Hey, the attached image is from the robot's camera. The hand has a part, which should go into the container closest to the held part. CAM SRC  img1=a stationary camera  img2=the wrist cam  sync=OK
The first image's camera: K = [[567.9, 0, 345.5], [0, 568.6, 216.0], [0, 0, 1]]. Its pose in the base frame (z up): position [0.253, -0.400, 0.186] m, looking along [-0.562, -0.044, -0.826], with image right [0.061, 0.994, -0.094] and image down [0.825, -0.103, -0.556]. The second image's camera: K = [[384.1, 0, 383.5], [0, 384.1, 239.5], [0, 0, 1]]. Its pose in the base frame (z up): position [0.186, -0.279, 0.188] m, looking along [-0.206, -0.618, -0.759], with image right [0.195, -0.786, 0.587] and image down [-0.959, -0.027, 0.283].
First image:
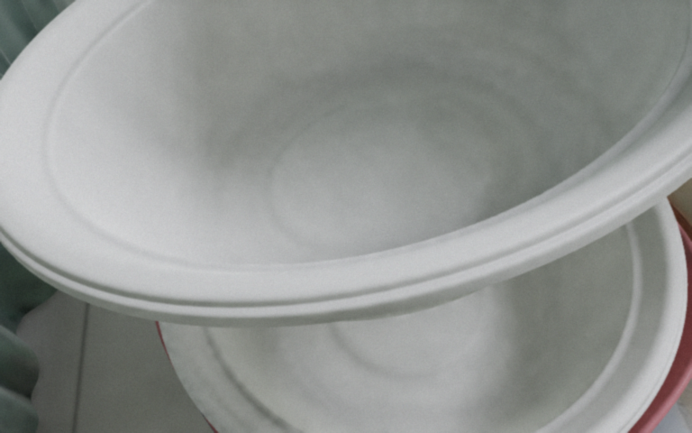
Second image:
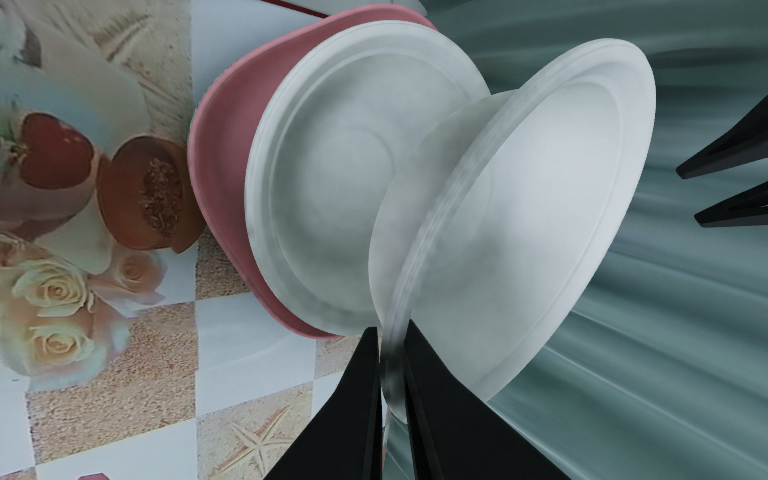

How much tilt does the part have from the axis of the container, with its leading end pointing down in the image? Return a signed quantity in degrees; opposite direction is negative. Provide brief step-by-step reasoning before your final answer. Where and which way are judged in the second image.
Leading end at x=446, y=213
30 mm back along its center line: x=508, y=247
If it were straight, that would be at x=507, y=233
The difference has a component of 13.1 px down in the image
At about 2.82 px/mm, that's 13.1 / 2.82 = 4.6 mm
Its rear end leans asin(4.6 / 30) = 9° that way, so its leading end points up in the image
Answer: -9
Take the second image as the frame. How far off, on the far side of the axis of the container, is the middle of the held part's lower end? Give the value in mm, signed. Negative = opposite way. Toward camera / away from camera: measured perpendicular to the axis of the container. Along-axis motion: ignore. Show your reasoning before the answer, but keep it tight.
The second image: leading end at x=446, y=213, container at x=404, y=196
The first image: leading end at x=381, y=167, container at x=407, y=223
Let g be the gap along the axis, d the offset away from the second image's camera, and s the offset downward in the second image
s ≈ 1.5 mm
In the second image it looks 18.7 mm out along the axis: 0.66 g + 0.75 d = 18.7
In the first image it looks -5.9 mm across the axis (right is positive): -1.0 d + 0.03 s = -5.9
Solving: g = 21.6 mm, d = 5.9 mm
Answer: 5.9
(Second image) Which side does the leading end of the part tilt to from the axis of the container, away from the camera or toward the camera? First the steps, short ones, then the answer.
If it were straight, the part would be seen about 48° from end-on
It's seen about 57° from end-on
Its rear end leans 57 - 48 = 9° away from the camera, so its leading end points toward the camera
Answer: Toward
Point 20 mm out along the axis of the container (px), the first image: x=406, y=177
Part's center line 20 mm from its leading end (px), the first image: x=364, y=98
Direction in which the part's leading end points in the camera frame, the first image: [0.23, 0.67, 0.70]
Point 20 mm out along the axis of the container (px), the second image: x=435, y=206
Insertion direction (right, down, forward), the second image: [-0.59, -0.28, 0.76]
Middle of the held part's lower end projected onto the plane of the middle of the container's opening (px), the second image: x=412, y=202
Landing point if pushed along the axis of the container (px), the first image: x=385, y=218
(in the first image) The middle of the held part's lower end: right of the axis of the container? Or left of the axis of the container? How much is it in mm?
5.8 mm left
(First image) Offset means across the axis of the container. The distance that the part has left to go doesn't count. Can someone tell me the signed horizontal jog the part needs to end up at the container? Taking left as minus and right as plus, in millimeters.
+5.8 mm
